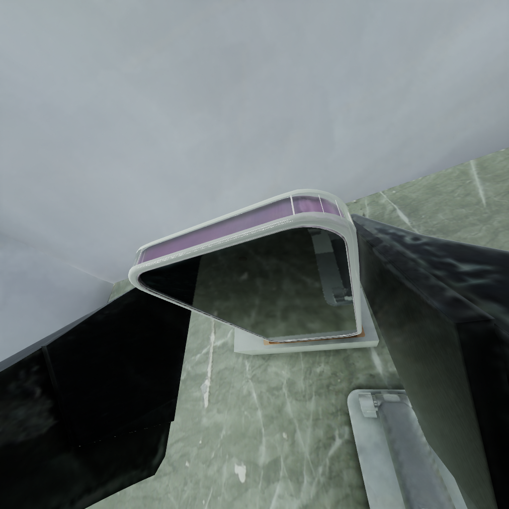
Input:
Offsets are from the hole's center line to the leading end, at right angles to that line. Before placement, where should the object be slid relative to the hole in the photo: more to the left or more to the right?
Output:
It should be slid more to the left.
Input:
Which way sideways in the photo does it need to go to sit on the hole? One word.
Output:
left
